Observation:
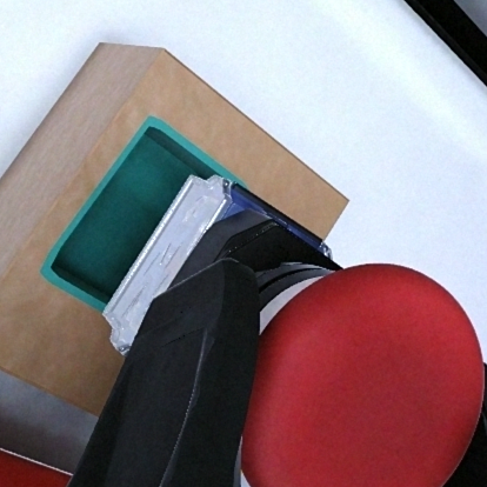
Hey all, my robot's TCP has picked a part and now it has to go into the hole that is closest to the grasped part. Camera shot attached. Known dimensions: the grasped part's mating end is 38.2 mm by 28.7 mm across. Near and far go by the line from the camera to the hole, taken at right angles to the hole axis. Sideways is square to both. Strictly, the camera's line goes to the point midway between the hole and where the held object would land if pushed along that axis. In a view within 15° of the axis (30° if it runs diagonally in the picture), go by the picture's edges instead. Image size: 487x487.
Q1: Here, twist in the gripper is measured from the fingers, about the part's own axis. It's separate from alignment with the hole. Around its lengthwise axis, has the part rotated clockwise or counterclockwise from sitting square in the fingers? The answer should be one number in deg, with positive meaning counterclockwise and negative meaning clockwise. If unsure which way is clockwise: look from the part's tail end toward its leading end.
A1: -6

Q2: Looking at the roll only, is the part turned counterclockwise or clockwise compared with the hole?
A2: Counterclockwise

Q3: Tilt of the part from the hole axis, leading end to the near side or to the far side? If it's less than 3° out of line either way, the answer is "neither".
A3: Far side

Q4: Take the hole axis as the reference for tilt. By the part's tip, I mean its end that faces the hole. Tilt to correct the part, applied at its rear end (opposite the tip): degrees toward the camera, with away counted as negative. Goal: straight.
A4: -6°

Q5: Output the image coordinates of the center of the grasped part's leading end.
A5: [201, 274]

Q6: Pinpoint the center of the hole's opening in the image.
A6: [151, 228]

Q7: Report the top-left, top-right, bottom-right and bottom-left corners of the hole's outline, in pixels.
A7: [149, 121], [244, 192], [152, 331], [45, 269]

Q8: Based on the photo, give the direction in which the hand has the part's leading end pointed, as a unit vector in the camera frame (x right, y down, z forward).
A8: [-0.46, -0.15, 0.88]

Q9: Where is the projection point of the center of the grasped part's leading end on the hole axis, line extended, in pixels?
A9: [210, 262]

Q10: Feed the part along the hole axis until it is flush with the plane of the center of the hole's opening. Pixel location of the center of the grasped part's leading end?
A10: [143, 239]
